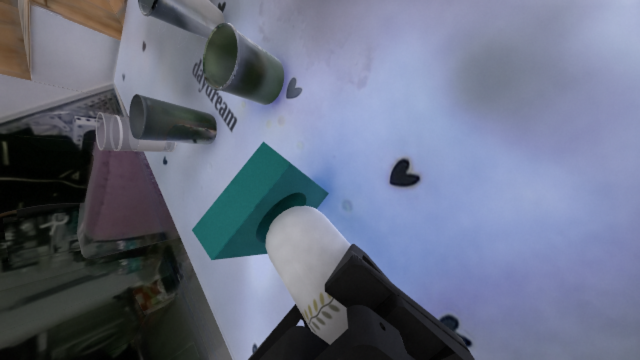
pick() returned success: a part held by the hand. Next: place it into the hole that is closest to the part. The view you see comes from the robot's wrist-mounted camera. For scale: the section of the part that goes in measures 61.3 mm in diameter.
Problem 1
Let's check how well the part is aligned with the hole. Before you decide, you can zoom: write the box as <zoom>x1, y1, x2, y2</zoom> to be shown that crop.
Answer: <zoom>240, 170, 390, 320</zoom>
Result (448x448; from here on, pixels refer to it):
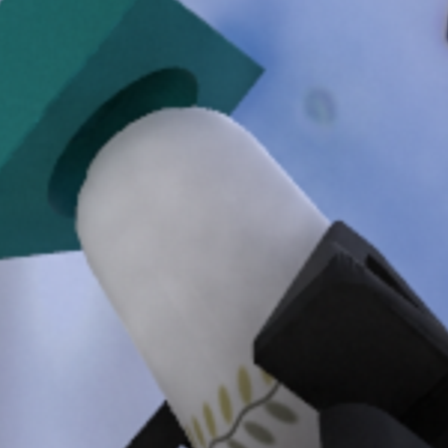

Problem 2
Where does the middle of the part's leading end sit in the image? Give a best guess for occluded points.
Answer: [140, 150]

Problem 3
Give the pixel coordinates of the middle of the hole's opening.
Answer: [129, 143]

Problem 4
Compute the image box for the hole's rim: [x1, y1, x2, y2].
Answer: [47, 67, 198, 217]

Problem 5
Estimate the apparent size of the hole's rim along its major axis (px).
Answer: 196 px

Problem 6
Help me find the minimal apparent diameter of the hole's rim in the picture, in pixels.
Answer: 82 px

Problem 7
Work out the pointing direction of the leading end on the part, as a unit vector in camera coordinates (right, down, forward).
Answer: [-0.61, -0.64, 0.47]

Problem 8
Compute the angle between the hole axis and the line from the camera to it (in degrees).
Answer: 64°

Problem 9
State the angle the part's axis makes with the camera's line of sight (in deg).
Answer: 65°

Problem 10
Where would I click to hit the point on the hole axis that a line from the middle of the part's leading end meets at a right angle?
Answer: [145, 159]

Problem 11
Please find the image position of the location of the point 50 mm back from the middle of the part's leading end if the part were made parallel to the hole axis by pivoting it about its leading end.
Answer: [252, 263]

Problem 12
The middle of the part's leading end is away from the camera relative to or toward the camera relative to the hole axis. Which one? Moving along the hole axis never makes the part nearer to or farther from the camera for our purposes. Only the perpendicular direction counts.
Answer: Toward

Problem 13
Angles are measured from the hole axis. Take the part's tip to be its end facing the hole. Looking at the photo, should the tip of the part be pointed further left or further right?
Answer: It should be pointed further left.

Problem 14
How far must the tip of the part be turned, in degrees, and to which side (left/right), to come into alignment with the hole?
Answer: 8 degrees, left
